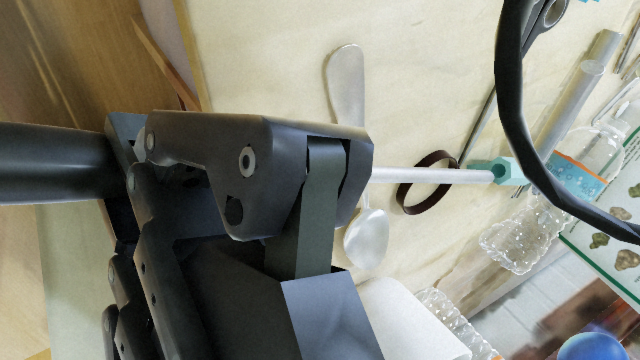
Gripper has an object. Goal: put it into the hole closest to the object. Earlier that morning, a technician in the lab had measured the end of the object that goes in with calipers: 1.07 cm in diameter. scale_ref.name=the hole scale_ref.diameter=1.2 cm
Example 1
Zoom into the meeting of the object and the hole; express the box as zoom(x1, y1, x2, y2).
zoom(440, 120, 540, 220)
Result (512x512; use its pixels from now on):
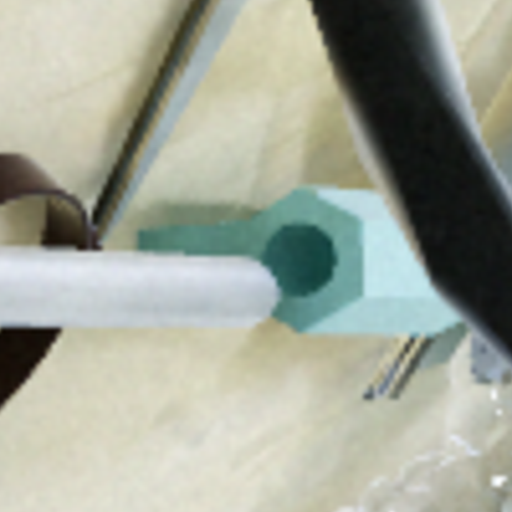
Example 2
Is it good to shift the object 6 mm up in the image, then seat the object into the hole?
Yes. It's already straight, so go ahead.
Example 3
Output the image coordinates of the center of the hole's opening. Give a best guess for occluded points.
[299, 259]
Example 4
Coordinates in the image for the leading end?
[251, 293]
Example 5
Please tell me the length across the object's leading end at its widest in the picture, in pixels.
63 px
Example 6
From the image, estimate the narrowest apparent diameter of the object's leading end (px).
60 px
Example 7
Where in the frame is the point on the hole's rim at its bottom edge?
[297, 297]
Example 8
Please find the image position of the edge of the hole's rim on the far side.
[262, 258]
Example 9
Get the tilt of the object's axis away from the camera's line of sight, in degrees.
28°
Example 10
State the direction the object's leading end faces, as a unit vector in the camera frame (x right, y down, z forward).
[0.78, 0.01, 0.63]
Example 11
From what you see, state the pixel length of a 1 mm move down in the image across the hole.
6.3
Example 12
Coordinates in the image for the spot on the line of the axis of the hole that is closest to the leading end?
[253, 257]
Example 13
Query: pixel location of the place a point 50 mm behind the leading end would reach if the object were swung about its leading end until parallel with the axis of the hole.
[72, 287]
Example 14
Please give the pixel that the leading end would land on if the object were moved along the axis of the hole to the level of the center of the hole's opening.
[297, 294]
